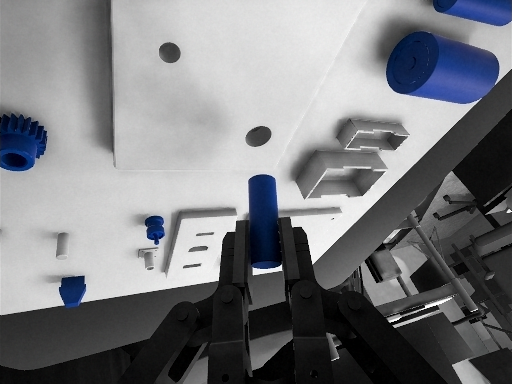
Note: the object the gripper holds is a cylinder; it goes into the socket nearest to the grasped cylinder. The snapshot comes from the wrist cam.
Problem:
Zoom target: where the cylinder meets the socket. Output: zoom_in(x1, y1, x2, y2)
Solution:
zoom_in(170, 120, 370, 320)
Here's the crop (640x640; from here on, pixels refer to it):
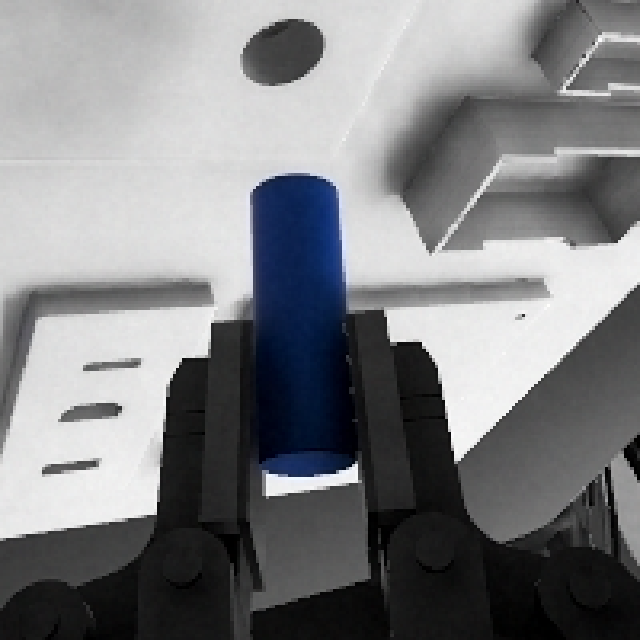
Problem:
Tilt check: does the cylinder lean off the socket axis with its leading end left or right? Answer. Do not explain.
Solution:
right
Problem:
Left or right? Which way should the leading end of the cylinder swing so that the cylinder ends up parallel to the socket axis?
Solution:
left
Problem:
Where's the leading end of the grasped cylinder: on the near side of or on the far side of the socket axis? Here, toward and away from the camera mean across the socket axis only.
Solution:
far side
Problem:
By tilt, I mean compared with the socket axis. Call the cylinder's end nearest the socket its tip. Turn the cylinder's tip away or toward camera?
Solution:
away
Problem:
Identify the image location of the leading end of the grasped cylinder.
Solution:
(294, 194)
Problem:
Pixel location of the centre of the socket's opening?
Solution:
(283, 54)
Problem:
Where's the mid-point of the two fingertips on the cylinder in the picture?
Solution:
(303, 382)
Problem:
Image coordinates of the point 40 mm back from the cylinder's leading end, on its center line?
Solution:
(305, 408)
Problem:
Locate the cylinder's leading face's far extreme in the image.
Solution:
(303, 215)
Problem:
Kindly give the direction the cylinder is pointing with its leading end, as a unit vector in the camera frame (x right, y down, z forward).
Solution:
[-0.04, -0.88, 0.47]
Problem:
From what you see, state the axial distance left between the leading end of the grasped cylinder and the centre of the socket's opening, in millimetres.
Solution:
28.2 mm
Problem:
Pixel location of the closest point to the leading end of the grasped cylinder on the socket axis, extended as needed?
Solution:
(329, 162)
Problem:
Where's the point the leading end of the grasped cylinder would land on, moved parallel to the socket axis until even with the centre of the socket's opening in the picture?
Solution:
(251, 86)
